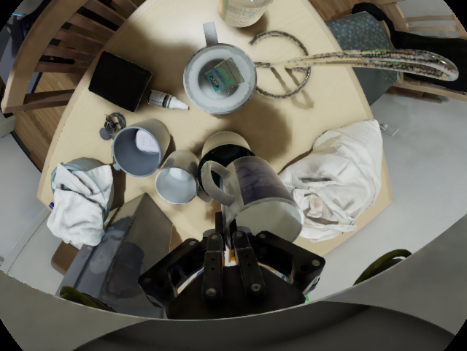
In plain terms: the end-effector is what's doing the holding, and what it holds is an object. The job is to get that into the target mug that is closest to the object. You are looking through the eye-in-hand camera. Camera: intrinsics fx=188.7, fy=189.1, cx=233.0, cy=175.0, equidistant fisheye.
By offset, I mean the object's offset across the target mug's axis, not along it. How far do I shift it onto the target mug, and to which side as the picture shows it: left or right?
23.6 mm to the left
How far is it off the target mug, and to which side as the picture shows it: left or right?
23.6 mm to the right
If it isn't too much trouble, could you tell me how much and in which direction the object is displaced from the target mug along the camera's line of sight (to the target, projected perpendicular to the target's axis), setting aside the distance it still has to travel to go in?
12.9 mm toward the camera
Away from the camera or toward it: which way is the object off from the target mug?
toward
